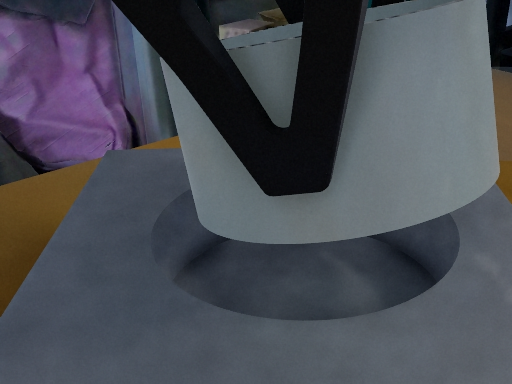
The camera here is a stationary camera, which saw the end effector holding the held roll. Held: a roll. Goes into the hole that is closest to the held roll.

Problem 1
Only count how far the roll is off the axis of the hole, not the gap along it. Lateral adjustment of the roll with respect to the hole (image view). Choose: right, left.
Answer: Left
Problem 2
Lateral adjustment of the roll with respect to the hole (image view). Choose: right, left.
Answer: Left
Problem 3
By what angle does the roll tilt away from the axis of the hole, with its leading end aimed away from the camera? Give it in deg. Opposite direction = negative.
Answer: -9
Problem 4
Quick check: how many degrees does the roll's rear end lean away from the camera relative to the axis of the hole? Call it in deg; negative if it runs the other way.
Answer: 9
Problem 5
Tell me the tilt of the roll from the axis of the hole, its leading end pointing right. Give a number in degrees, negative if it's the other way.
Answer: 10
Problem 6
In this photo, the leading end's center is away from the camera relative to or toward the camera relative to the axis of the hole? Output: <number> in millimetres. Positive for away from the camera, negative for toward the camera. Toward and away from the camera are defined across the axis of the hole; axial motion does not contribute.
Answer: 3.2
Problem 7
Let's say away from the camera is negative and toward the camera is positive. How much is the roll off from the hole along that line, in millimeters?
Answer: -3.2 mm
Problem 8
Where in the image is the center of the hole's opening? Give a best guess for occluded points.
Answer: x=302, y=224
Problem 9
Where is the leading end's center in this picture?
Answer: x=341, y=182
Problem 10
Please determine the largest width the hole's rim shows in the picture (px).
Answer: 309 px
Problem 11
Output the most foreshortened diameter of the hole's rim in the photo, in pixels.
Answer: 157 px
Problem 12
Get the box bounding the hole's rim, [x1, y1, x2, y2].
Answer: [151, 162, 459, 320]
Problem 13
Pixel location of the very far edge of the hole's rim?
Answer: x=306, y=162
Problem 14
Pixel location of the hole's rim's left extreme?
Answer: x=155, y=221
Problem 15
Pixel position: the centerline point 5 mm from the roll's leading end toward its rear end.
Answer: x=339, y=166
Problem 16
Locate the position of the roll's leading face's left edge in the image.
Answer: x=200, y=205
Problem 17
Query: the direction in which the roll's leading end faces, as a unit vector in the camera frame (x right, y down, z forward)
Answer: [0.20, 0.94, 0.29]
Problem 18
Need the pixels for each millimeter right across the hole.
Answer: 3.4
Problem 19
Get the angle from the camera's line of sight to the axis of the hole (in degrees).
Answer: 60 degrees
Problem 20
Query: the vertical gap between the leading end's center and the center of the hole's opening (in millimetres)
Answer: 12.1 mm
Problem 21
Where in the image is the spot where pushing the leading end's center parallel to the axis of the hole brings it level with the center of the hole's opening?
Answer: x=340, y=219
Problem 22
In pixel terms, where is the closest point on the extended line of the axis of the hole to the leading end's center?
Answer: x=301, y=187
